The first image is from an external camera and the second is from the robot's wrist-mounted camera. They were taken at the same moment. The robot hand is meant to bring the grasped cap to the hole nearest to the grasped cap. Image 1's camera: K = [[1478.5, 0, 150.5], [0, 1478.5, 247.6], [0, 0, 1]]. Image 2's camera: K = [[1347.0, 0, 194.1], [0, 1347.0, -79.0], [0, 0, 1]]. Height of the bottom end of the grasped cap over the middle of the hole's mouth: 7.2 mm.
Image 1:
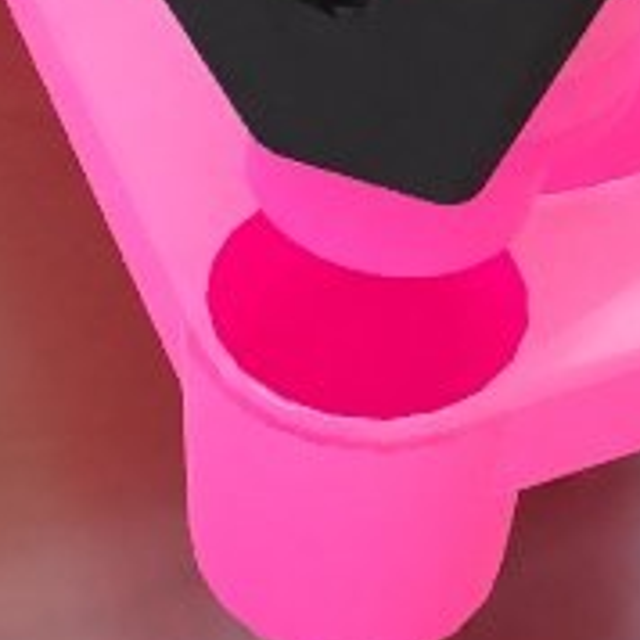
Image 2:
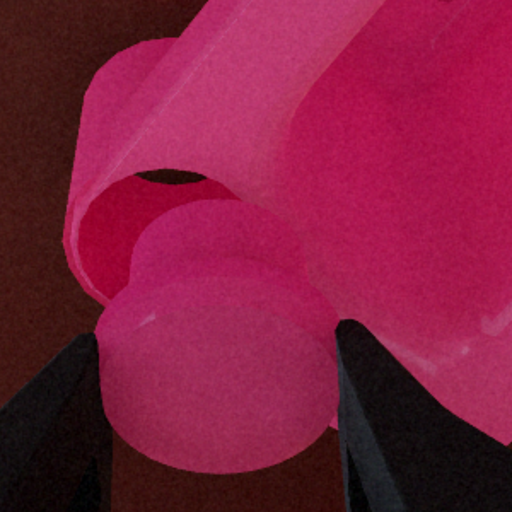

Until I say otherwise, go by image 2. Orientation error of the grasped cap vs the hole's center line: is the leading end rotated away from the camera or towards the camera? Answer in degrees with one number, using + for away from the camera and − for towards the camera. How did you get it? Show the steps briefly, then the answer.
If it were straight, the grasped cap would be seen about 38° from end-on
It's seen about 44° from end-on
Its back end leans 44 - 38 = 6° away from the camera, so its leading end points towards the camera
Answer: -6

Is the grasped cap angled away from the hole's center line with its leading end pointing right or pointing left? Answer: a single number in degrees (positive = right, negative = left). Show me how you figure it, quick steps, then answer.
Leading end at [218, 266]
20 mm back along its center line: [220, 393]
If it were straight, that would be at [220, 380]
The difference has a component of 0.3 px left
At about 8.91 px/mm, that's 0.3 / 8.91 = 0.0 mm
Its back end leans asin(0.0 / 20) = 0° that way
Answer: 0

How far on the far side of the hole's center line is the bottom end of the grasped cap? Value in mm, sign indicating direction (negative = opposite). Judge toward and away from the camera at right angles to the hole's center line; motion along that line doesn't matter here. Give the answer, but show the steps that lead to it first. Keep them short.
Image 2: leading end at [218, 266], hole at [168, 245]
Image 1: leading end at [389, 163], hole at [365, 293]
Let g be the gap along the axis, d the offset away from image 2's camera, and s the offset to the right in image 2
s ≈ 6.5 mm
In image 2 it looks 2.4 mm out along the axis: 0.6 g + 0.8 d - 0.02 s = 2.4
In image 1 it looks 9.9 mm out along the axis: 0.67 g - 0.34 d + 0.66 s = 9.9
Solving: g = 7.2 mm, d = -2.3 mm
Answer: -2.3
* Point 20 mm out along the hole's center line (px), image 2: [164, 351]
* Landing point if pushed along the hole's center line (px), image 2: [217, 231]
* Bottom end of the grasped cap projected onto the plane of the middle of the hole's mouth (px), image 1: [382, 230]
